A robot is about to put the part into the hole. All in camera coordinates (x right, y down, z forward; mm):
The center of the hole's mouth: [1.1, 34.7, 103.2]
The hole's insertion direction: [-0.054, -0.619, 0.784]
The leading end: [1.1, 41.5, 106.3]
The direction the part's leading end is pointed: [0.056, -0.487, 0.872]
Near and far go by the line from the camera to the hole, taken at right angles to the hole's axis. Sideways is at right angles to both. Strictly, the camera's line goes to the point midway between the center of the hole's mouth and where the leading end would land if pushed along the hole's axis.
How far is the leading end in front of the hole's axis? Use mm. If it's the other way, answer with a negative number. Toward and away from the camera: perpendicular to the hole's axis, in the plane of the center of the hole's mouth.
-7.3

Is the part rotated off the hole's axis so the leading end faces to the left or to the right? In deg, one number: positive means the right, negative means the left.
6

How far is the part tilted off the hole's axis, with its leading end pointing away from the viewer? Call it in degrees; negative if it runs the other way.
9

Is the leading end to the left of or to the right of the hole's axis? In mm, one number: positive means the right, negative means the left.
-0.5
